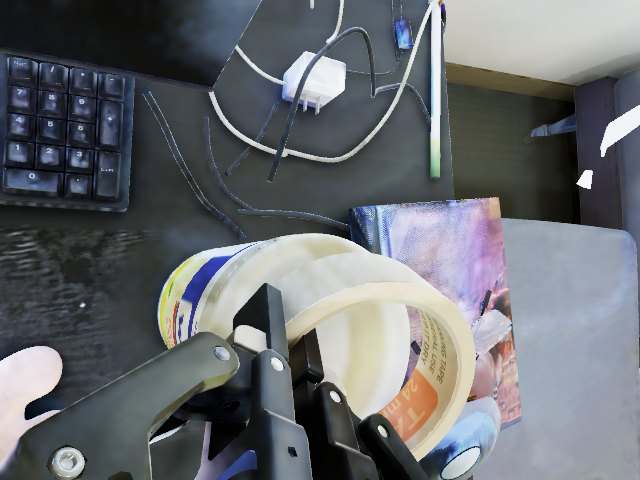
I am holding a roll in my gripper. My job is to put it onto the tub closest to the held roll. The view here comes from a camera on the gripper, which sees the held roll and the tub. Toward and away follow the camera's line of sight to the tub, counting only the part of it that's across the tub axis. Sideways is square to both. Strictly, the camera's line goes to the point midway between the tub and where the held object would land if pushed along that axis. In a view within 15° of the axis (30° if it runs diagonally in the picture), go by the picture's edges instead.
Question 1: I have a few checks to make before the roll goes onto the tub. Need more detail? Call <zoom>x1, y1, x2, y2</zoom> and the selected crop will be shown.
<zoom>150, 130, 500, 480</zoom>
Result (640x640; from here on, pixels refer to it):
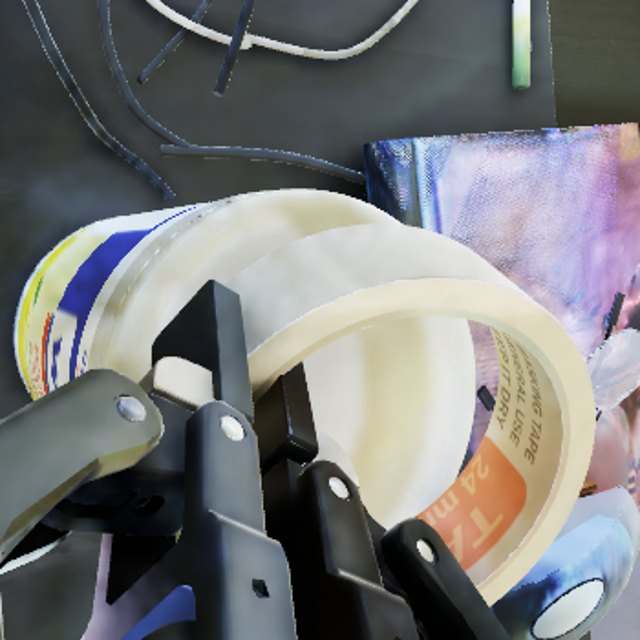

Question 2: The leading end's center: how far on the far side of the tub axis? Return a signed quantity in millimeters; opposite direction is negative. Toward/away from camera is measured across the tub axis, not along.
0.7

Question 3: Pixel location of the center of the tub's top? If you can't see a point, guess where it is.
[312, 393]

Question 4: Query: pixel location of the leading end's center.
[349, 412]

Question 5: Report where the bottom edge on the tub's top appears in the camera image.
[241, 601]

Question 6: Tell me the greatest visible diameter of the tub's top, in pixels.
417 px

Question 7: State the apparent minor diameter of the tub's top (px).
364 px

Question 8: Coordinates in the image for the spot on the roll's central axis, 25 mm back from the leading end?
[389, 476]

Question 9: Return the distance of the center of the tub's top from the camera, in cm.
22.6 cm

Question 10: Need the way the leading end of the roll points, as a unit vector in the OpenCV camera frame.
[-0.29, -0.32, 0.90]

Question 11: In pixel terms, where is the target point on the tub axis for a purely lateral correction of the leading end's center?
[348, 406]

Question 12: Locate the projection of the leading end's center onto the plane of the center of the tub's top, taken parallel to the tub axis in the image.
[312, 398]
